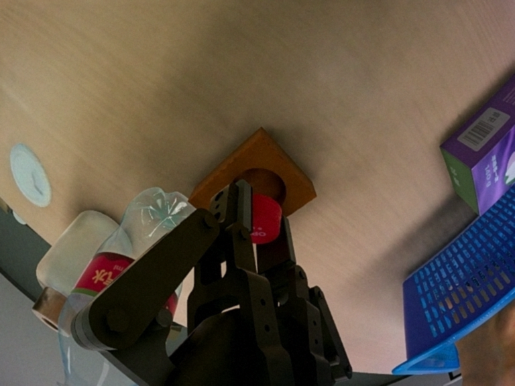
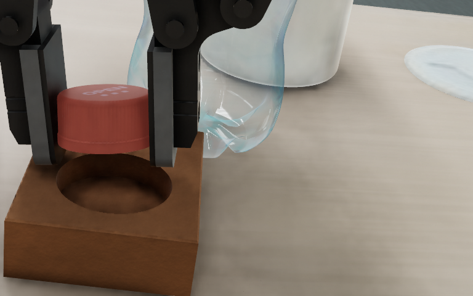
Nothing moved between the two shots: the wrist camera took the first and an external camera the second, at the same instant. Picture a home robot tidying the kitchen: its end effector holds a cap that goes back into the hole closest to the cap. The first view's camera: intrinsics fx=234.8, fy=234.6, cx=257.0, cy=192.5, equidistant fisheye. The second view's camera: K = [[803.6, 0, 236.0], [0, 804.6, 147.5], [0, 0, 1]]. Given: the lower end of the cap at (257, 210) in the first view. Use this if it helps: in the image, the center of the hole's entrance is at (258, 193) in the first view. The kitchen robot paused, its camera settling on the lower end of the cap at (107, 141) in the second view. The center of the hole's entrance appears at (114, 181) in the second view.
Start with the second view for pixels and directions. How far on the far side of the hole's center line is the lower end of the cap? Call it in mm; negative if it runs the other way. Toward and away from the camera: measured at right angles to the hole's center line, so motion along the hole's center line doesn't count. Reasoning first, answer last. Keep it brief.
The second view: leading end at (107, 141), hole at (114, 181)
The first view: leading end at (257, 210), hole at (258, 193)
Let g be the gap along the axis, d the offset away from the second view's camera, and s the offset to the right in the second view
s ≈ -3.4 mm
In the second view it looks 11.7 mm out along the axis: 0.85 g + 0.53 d = 11.7
In the first view it looks 0.1 mm across the axis (right is positive): -0.64 d - 0.77 s = 0.1
Solving: g = 11.3 mm, d = 3.9 mm
So: 3.9
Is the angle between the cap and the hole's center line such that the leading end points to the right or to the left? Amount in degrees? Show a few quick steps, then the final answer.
Leading end at (107, 141)
10 mm back along its center line: (106, 108)
If it were straight, that would be at (109, 111)
The difference has a component of 3.7 px to the left
At about 3.44 px/mm, that's 3.7 / 3.44 = 1.1 mm
Its rear end leans asin(1.1 / 10) = 6° that way, so its leading end points to the right
So: right, 6°
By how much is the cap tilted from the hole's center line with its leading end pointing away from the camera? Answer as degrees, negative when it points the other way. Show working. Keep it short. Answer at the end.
If it were straight, the cap would be seen about 61° from end-on
It's seen about 75° from end-on
Its rear end leans 75 - 61 = 14° further from the camera, so its leading end points nearer to the camera
So: -14
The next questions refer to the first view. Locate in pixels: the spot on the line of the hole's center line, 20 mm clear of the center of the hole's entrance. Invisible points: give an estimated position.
(257, 212)
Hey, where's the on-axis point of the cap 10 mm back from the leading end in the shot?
(255, 224)
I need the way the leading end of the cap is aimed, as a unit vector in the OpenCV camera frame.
[0.12, -0.72, 0.69]
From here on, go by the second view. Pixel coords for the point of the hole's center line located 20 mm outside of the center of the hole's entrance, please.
(120, 122)
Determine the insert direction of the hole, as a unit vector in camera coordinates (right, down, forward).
[-0.15, 0.87, 0.47]
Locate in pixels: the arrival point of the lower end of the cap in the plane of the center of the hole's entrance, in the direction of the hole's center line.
(104, 173)
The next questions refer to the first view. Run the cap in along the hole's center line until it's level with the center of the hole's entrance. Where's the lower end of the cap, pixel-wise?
(257, 200)
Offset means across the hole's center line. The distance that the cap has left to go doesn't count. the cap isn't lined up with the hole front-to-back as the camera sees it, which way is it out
back, away from the camera
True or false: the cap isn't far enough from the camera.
False
